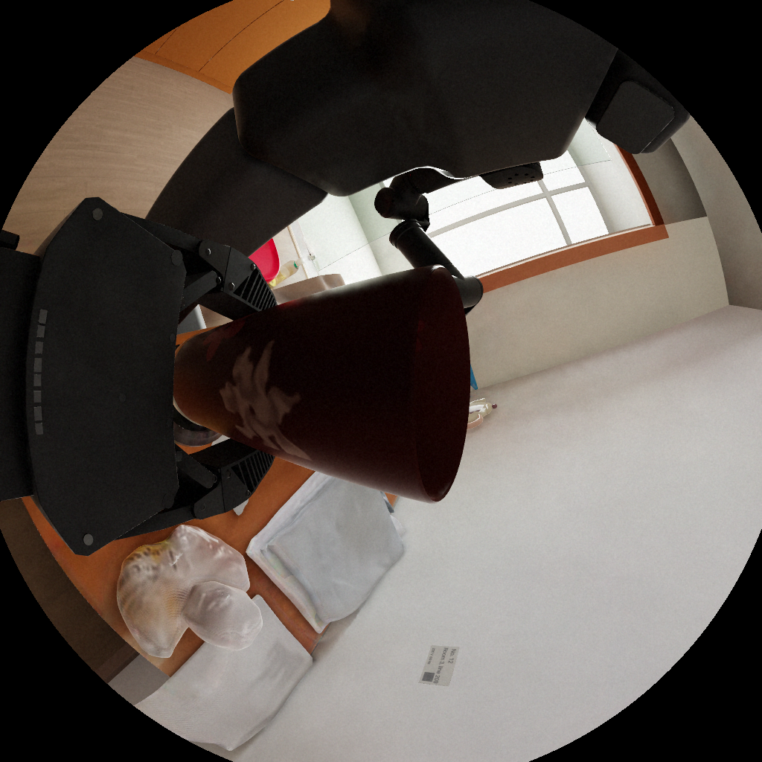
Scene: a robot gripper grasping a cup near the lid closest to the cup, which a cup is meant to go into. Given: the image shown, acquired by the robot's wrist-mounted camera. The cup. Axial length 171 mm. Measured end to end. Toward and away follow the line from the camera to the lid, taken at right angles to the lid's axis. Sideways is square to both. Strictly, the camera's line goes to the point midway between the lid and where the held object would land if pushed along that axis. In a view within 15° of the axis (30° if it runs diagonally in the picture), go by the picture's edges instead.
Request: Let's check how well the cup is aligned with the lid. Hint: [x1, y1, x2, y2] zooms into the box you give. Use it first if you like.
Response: [90, 50, 540, 500]
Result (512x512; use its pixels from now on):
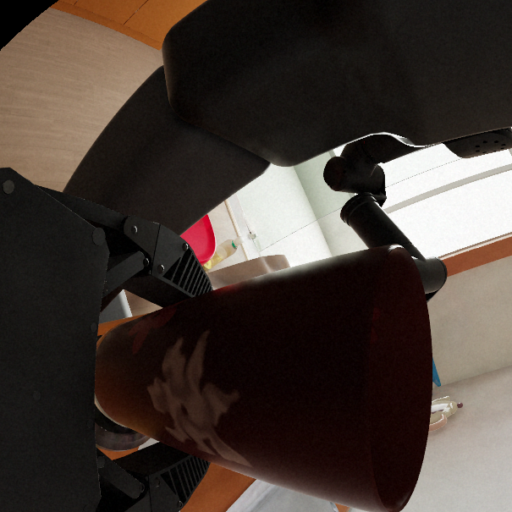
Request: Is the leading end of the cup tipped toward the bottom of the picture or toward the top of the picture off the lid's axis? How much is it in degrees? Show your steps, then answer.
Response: Leading end at x=131, y=374
50 mm back along its center line: x=173, y=375
If it were straight, that would be at x=172, y=347
The difference has a component of 24.0 px toward the bottom of the picture
At about 1.88 px/mm, that's 24.0 / 1.88 = 12.8 mm
Its tail end leans asin(12.8 / 50) = 15° that way, so its leading end points toward the top of the picture
So: 15 degrees up
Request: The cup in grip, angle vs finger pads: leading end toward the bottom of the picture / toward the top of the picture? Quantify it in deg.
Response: 0 degrees
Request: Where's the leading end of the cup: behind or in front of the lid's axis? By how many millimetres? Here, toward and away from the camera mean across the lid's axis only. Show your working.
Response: Leading end at x=131, y=374, lid at x=121, y=387
Gap along the axis ≈ 38.9 mm
Pushed straight in, it lands at x=108, y=389
Its miss has a component of 11.8 px toward the viewer
Scale that way ≈ 1.14 px/mm
Offset = 11.8 / 1.14 = 10.4 mm
So: 10.4 mm in front
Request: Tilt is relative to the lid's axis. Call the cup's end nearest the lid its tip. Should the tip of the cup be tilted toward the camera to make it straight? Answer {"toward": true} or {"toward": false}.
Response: {"toward": true}
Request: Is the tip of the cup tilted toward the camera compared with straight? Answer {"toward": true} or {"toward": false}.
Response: {"toward": false}
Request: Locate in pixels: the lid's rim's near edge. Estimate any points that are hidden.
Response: x=86, y=411
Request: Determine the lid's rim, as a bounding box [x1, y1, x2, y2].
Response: [79, 343, 159, 435]
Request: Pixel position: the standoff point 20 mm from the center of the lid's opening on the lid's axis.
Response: x=132, y=380
